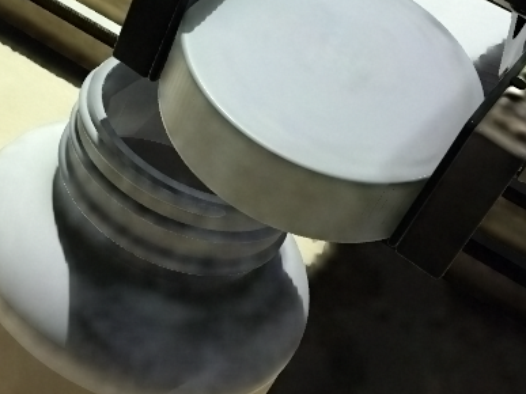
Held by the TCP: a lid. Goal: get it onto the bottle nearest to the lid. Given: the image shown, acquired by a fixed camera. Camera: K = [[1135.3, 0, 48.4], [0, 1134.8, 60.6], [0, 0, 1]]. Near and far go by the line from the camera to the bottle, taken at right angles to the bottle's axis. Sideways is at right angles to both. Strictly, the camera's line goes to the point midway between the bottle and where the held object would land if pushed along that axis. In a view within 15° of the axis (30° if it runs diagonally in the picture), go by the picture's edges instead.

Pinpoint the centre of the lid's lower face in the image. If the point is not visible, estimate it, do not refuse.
(303, 120)
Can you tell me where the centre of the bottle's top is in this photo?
(202, 122)
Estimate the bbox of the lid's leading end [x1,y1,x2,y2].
[158, 16, 449, 243]
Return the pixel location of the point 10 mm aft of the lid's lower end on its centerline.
(329, 68)
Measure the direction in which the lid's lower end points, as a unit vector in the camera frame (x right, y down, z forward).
[-0.17, 0.69, 0.70]
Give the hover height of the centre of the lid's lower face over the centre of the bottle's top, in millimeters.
11 mm
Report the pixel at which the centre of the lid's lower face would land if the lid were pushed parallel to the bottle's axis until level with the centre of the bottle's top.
(269, 181)
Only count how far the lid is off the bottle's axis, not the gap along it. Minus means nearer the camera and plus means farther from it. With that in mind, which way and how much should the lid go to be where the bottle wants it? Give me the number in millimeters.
+5 mm
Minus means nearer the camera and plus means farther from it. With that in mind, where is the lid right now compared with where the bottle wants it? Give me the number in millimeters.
-5 mm
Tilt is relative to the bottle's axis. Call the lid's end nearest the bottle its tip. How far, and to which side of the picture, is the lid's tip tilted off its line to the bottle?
3° to the right
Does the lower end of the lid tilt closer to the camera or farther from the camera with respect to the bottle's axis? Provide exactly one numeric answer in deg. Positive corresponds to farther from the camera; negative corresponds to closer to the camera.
11
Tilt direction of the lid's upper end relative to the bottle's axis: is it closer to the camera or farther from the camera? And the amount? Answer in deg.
closer, 11 degrees
